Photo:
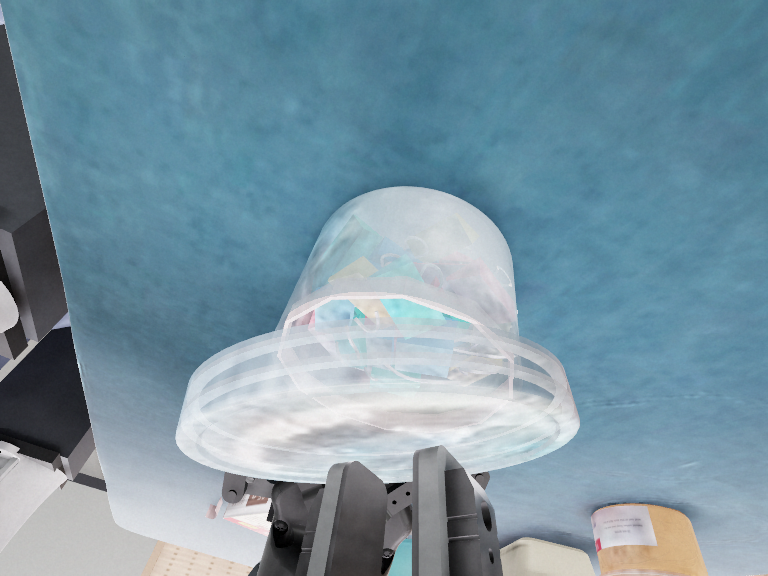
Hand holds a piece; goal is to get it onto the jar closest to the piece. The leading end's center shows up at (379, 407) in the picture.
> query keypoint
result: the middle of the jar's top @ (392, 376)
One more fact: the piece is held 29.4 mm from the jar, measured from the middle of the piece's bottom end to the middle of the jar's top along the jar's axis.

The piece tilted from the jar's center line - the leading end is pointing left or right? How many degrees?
13° left
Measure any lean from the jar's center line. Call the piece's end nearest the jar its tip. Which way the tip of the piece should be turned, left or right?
It should be turned to the right.
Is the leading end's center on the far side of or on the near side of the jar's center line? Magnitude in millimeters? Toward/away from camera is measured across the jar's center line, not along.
29.9 mm to the near side
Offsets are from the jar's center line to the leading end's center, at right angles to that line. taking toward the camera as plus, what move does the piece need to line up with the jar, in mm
-29.9 mm
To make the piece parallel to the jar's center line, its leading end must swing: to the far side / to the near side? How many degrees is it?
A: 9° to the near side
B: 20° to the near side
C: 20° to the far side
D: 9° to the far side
D
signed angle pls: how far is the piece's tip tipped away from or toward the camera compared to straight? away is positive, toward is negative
-9°
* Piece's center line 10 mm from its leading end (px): (380, 443)
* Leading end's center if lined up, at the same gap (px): (379, 450)
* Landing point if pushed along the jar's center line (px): (394, 328)
